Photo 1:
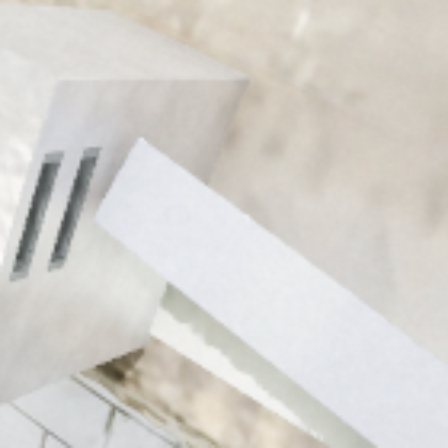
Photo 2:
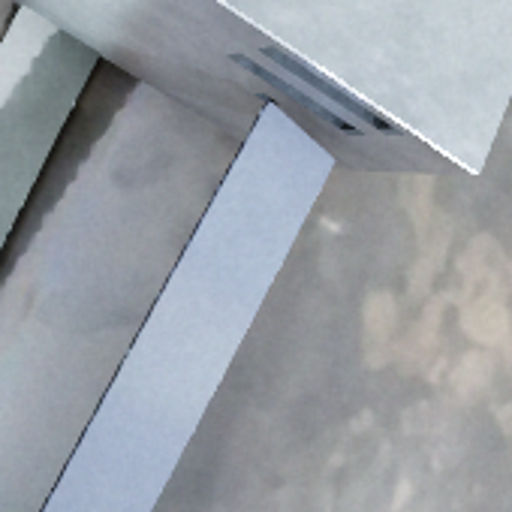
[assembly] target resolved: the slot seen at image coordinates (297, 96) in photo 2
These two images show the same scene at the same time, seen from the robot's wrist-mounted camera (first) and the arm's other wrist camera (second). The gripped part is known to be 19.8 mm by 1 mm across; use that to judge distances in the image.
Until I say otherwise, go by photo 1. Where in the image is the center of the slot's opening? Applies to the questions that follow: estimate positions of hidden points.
[73, 210]
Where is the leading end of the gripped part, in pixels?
[116, 179]
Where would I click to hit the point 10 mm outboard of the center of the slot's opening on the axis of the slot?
[108, 232]
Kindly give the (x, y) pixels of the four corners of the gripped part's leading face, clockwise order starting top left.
[138, 138], [141, 139], [95, 219], [92, 219]
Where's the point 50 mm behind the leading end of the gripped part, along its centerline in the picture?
[296, 317]
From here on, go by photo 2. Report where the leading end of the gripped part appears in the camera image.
[301, 131]
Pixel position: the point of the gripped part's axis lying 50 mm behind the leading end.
[169, 377]
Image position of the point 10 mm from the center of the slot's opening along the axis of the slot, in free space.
[273, 147]
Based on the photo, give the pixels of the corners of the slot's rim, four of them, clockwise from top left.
[237, 62], [250, 59], [356, 129], [341, 129]
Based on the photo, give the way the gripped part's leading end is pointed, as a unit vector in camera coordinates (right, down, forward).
[0.44, -0.82, 0.35]
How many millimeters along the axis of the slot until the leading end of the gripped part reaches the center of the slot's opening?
3 mm
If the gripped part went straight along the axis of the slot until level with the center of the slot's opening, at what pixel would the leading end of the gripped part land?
[308, 118]
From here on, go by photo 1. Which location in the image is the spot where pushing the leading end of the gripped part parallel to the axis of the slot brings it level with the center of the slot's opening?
[107, 174]
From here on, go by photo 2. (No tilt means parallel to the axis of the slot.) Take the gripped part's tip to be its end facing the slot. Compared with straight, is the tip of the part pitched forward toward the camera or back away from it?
The tip is pitched back away from the camera.
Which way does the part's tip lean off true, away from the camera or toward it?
Away
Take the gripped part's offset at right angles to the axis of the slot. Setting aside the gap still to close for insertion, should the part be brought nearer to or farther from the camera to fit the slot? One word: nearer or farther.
nearer
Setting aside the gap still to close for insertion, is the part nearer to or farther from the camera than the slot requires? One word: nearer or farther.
farther
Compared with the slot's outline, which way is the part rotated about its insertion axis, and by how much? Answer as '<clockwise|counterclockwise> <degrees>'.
clockwise 12
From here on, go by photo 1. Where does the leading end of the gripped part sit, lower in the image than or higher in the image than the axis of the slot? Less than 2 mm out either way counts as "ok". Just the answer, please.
Higher
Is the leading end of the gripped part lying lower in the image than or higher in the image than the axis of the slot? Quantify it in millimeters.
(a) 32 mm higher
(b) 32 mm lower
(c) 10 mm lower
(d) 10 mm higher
d
